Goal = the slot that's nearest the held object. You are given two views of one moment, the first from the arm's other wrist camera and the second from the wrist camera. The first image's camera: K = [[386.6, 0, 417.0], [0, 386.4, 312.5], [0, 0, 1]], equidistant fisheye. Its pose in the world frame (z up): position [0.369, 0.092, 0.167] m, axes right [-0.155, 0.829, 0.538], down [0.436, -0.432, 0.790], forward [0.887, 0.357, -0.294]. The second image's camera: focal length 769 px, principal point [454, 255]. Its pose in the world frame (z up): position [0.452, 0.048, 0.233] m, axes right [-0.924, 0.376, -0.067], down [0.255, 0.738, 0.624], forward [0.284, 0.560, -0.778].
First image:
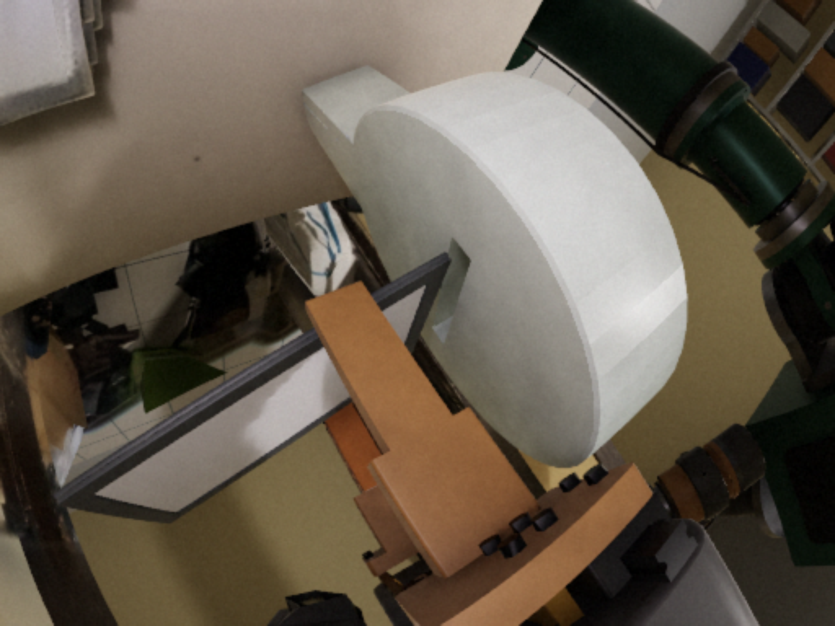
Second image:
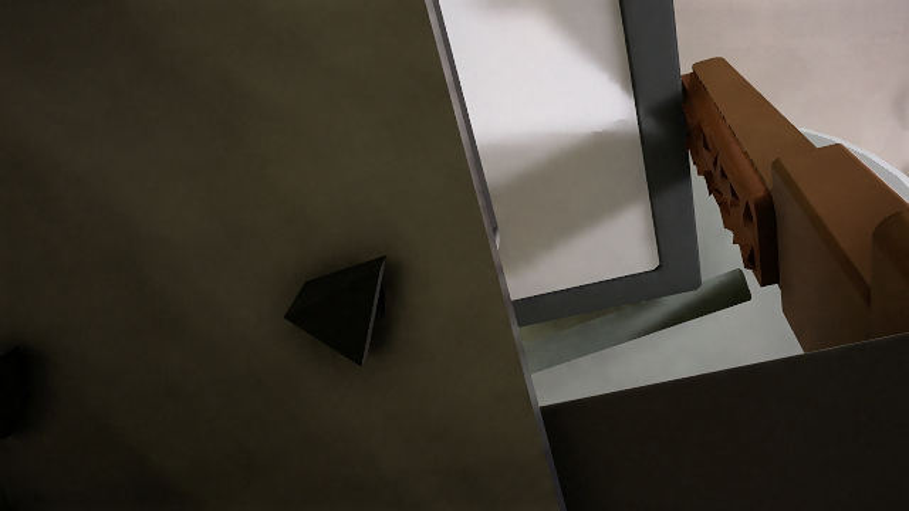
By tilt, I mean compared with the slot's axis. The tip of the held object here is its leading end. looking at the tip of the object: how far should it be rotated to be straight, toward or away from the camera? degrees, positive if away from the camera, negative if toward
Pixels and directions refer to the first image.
-16°
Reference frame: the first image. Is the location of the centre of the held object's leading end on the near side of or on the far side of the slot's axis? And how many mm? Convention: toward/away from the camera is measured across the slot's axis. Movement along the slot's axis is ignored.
3.5 mm to the far side
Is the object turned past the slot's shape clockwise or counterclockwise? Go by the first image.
counterclockwise
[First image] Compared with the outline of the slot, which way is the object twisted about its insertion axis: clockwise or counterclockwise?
It's twisted counterclockwise.
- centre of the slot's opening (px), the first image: [446, 303]
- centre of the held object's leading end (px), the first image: [423, 318]
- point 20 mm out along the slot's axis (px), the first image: [395, 333]
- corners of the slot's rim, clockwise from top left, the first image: [451, 235], [471, 260], [443, 344], [432, 328]
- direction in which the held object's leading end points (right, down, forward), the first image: [0.74, -0.48, 0.48]
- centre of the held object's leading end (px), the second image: [513, 323]
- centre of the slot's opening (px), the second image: [552, 350]
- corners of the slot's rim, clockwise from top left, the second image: [393, 390], [741, 267], [752, 299], [387, 422]
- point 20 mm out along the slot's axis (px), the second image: [500, 277]
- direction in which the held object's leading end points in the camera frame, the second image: [0.28, 0.68, 0.68]
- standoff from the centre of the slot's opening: 8.7 mm
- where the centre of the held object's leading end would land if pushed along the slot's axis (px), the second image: [535, 353]
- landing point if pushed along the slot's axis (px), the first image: [444, 305]
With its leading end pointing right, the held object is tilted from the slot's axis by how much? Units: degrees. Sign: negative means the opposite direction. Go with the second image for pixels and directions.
-10
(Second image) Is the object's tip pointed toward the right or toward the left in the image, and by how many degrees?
Toward the left, 10°
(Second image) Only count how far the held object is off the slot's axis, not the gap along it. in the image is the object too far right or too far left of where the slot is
too far left
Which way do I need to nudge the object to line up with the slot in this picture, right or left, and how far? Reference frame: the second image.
Right, 2.8 mm
